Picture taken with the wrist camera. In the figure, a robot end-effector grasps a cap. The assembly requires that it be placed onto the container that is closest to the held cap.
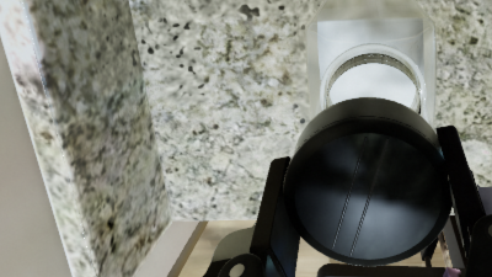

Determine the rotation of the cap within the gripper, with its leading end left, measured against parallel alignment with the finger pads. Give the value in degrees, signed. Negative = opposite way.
0
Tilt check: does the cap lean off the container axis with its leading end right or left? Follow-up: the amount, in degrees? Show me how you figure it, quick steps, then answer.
Leading end at (368, 165)
10 mm back along its center line: (368, 182)
If it were straight, that would be at (368, 181)
The difference has a component of 0.6 px left
At about 2.94 px/mm, that's 0.6 / 2.94 = 0.2 mm
Its back end leans asin(0.2 / 10) = 1° that way, so its leading end points right
=> right, 1 deg
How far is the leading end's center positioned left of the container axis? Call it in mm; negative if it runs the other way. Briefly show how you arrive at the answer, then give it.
Leading end at (368, 165), container at (373, 108)
Gap along the axis ≈ 48.8 mm
Pushed straight on, it lands at (367, 110)
Its miss has a component of 6.1 px left
Scale that way ≈ 2.07 px/mm
Offset = 6.1 / 2.07 = 2.9 mm
=> +2.9
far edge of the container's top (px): (375, 153)
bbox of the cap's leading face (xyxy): [293, 96, 443, 228]
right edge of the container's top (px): (424, 106)
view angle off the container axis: 24 deg
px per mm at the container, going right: 2.1
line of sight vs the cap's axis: 32 deg
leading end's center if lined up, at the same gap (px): (376, 163)
